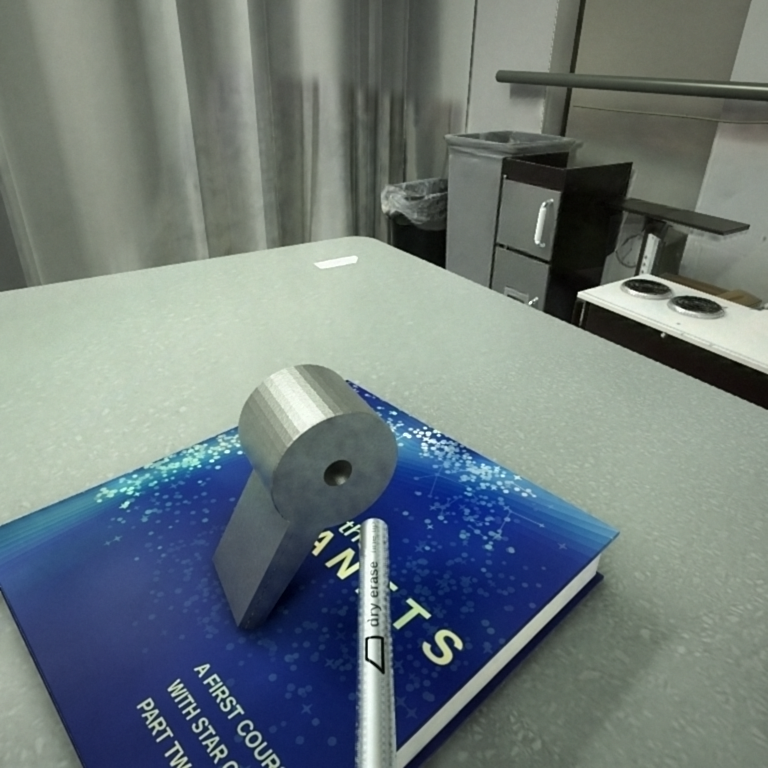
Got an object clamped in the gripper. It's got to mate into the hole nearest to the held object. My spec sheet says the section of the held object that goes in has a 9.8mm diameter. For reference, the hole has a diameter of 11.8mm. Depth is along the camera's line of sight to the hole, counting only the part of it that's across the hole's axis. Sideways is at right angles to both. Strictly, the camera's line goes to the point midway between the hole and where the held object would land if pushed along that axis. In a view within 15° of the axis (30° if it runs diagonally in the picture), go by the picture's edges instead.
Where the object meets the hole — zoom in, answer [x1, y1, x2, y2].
[300, 420, 490, 610]
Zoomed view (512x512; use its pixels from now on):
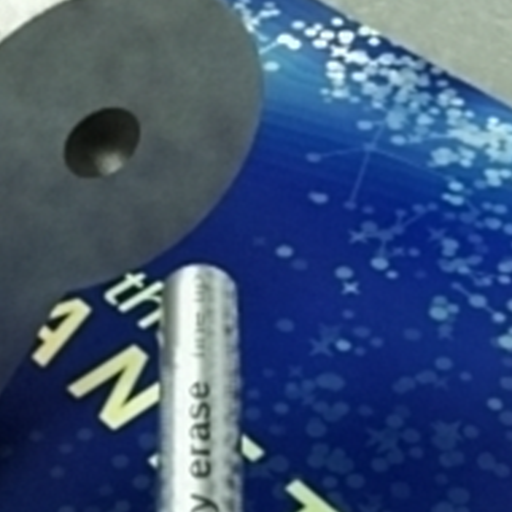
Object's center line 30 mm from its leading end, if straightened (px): [318, 453]
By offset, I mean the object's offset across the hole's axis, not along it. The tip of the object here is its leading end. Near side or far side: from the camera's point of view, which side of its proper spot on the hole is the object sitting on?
Far side
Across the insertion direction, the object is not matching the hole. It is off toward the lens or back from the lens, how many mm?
Back from the lens, 5.0 mm.
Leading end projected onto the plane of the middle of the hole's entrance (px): [109, 169]
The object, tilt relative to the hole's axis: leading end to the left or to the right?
Right
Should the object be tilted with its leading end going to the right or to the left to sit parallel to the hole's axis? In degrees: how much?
Left, 24°
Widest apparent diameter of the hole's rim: 85 px
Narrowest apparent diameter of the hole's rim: 61 px
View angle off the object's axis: 44°
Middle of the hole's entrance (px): [102, 143]
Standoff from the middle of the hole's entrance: 27.5 mm
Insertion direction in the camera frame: [-0.47, -0.44, 0.77]
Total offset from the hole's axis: 5.2 mm
